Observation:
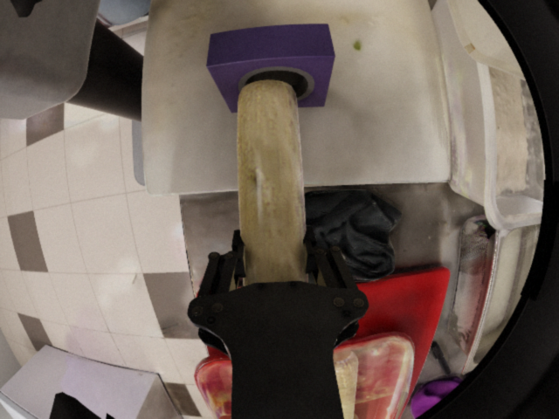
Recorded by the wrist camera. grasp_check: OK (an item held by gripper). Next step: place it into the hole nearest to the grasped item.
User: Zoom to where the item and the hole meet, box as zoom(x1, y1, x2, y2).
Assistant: zoom(200, 0, 500, 300)
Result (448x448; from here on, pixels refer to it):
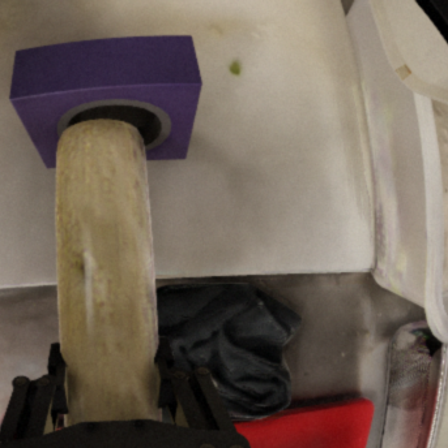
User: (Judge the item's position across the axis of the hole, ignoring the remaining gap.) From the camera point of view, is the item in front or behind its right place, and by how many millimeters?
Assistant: Behind, 2.5 mm
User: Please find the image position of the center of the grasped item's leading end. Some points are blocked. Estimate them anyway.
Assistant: [100, 133]
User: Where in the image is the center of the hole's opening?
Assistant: [114, 130]
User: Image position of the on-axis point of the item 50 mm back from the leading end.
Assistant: [103, 219]
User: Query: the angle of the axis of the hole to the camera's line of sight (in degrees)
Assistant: 56°
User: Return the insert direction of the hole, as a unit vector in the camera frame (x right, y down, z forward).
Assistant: [-0.04, -0.99, 0.09]
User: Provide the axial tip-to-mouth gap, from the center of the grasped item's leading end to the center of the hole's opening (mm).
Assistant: 0.3 mm
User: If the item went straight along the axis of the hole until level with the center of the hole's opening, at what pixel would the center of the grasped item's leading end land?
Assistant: [100, 133]
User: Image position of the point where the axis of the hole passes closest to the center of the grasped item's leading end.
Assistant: [114, 130]
